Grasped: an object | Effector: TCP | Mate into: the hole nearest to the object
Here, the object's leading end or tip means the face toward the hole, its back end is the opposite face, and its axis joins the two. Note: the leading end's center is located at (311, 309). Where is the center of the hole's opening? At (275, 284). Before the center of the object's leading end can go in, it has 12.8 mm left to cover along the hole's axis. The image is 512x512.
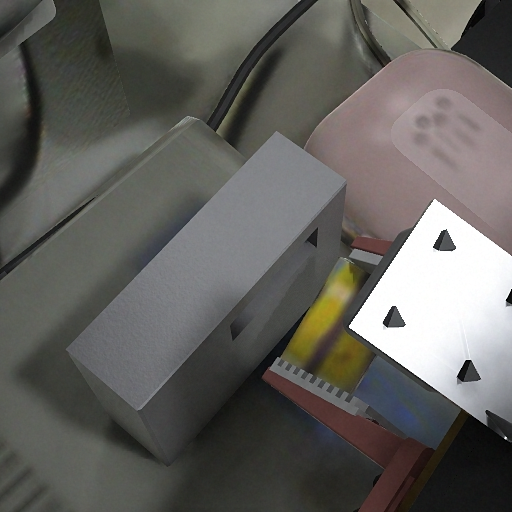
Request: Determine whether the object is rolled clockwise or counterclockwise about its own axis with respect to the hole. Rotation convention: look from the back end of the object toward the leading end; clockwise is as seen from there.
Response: counterclockwise

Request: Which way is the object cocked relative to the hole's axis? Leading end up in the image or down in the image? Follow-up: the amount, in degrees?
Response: down, 6°

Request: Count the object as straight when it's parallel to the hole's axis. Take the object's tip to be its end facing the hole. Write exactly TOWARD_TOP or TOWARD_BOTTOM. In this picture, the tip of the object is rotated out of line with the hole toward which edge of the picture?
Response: TOWARD_BOTTOM

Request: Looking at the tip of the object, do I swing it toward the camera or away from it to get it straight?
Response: Away

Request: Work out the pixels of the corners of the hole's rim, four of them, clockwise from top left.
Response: (318, 226), (316, 247), (232, 341), (229, 324)

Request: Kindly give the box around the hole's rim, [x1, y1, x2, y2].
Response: [229, 226, 318, 341]

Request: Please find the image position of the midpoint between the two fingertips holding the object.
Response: (334, 324)

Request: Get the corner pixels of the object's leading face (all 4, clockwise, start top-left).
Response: (339, 255), (344, 257), (283, 361), (276, 363)

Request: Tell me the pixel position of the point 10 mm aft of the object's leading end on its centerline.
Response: (341, 328)

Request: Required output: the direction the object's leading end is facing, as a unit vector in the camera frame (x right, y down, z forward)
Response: [-0.84, -0.51, 0.22]

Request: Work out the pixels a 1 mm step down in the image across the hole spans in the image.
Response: 3.5

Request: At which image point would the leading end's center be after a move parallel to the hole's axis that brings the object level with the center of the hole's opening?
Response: (276, 283)

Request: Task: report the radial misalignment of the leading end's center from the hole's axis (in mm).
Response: 0.4 mm
